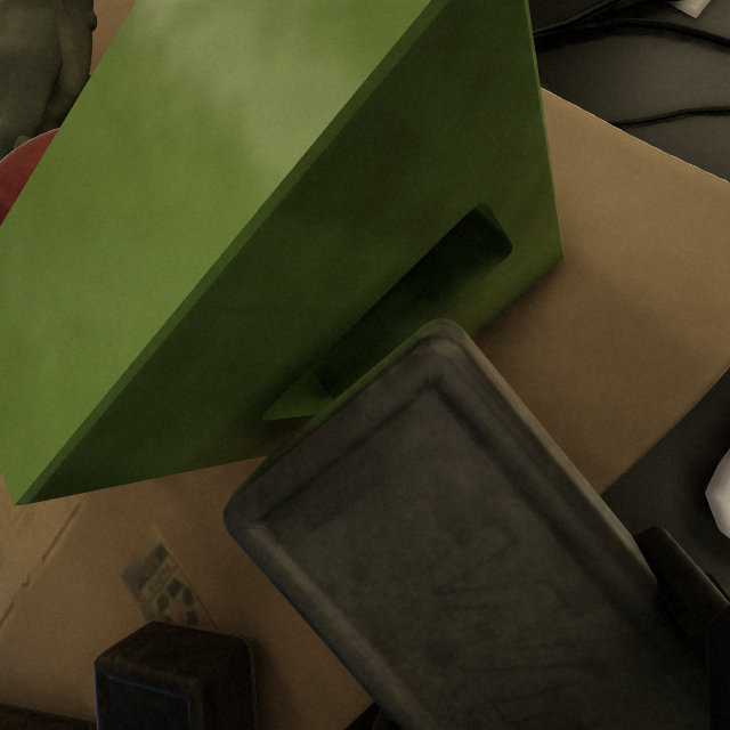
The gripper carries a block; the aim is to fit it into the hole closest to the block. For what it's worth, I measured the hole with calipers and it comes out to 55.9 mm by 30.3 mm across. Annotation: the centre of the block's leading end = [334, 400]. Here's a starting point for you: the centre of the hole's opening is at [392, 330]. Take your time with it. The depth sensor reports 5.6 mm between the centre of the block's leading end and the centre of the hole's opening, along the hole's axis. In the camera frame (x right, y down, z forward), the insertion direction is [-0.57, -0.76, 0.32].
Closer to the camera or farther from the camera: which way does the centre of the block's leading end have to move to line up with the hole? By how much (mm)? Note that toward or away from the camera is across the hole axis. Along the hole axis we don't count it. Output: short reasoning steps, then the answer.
Leading end at [334, 400], hole at [392, 330]
Gap along the axis ≈ 5.6 mm
Pushed straight in, it lands at [317, 377]
Its miss has a component of 8.1 px closer to the camera
Scale that way ≈ 1.81 px/mm
Offset = 8.1 / 1.81 = 4.5 mm
=> 4.5 mm farther

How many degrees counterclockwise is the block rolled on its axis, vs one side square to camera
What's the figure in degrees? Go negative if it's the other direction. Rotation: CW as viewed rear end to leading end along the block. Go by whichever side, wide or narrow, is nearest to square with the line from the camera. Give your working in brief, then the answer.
Across its leading end, its midline runs from [245, 471] to [436, 317]
Square to the camera, that would run from [231, 486] to [430, 318]
So it's rolled about 21° counterclockwise
=> 21

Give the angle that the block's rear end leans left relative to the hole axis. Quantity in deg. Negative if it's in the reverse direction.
-3

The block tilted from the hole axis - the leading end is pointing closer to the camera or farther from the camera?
Closer

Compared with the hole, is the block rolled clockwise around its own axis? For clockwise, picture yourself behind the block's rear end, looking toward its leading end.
Yes
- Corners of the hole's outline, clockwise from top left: [256, 420], [486, 193], [514, 250], [336, 413]
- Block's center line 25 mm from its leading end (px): [419, 501]
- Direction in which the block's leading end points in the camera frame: [-0.64, -0.77, -0.05]
